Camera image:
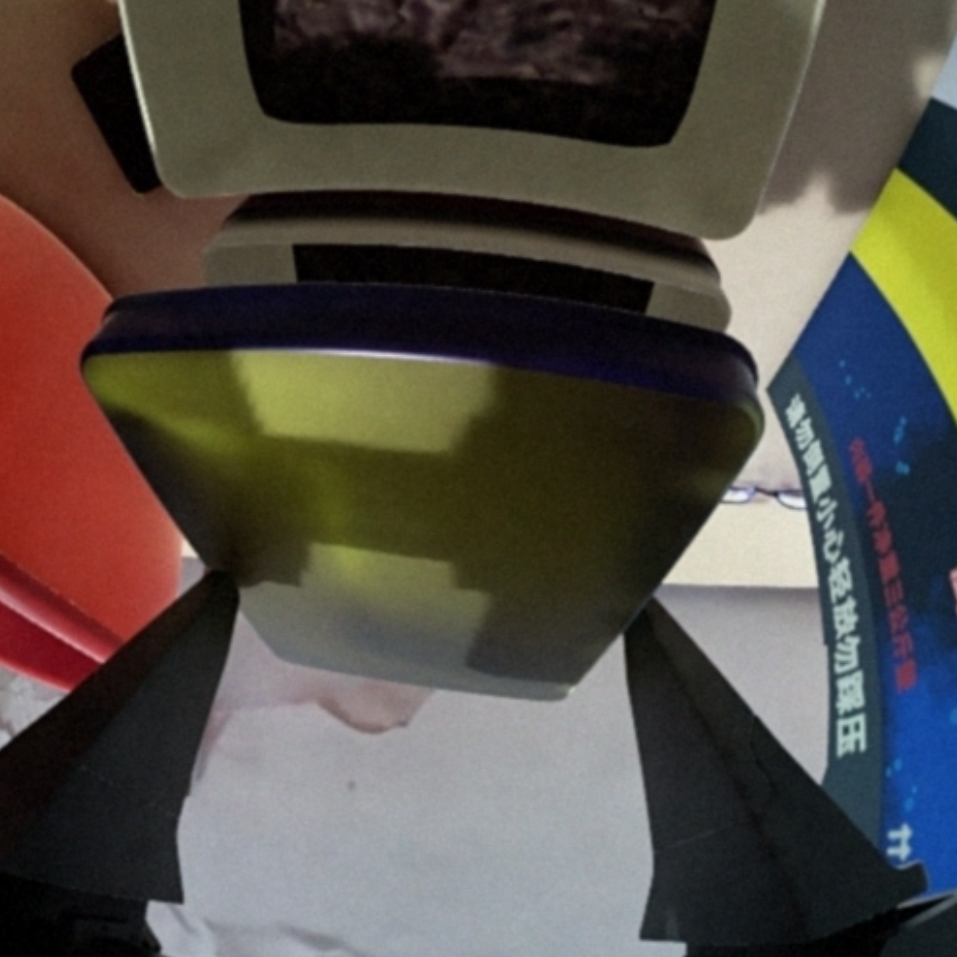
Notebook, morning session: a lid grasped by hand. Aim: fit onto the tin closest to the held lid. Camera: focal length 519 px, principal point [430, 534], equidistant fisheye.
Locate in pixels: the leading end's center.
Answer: [415, 555]
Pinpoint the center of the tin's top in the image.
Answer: [447, 483]
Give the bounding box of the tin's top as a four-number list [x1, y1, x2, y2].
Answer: [189, 240, 746, 607]
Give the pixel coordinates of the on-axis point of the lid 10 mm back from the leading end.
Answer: [406, 597]
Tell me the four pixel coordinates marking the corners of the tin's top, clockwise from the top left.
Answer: [189, 240], [746, 296], [570, 607], [309, 573]
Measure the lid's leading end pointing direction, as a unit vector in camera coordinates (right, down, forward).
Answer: [0.16, -0.83, 0.53]
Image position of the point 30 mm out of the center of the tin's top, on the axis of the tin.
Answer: [429, 601]
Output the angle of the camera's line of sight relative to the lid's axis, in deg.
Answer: 60°
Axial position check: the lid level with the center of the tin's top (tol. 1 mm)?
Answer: No
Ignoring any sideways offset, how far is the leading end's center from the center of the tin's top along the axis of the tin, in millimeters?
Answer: 20.6 mm
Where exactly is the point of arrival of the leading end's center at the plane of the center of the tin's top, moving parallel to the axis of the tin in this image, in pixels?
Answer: [428, 477]
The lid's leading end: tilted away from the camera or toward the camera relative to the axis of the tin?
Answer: Away
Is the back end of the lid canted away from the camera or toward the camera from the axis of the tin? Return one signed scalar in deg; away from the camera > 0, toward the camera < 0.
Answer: -2
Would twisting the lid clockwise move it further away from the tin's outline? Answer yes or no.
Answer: No
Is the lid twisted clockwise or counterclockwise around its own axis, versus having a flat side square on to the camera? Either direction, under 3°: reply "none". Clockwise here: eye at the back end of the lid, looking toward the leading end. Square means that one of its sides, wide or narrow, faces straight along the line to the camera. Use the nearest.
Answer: Counterclockwise
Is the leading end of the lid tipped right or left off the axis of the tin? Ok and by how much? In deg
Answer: Right, 1°
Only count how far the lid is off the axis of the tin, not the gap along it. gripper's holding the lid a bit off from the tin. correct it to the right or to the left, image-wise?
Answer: to the right
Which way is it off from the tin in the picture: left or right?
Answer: Left
